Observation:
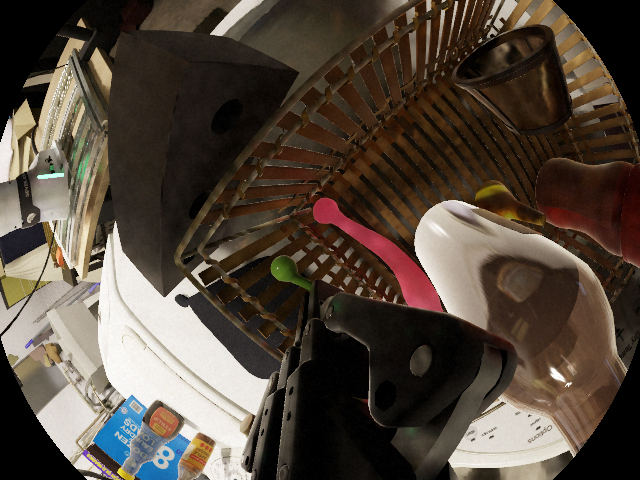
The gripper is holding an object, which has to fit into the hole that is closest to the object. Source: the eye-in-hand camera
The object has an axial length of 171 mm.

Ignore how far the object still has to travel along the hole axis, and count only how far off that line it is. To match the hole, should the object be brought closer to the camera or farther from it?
Closer
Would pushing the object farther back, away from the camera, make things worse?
Yes
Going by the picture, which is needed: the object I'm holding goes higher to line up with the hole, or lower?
lower
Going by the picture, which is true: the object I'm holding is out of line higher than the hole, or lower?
higher
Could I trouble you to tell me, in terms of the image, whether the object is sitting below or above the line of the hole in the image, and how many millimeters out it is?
Above, 3.3 mm
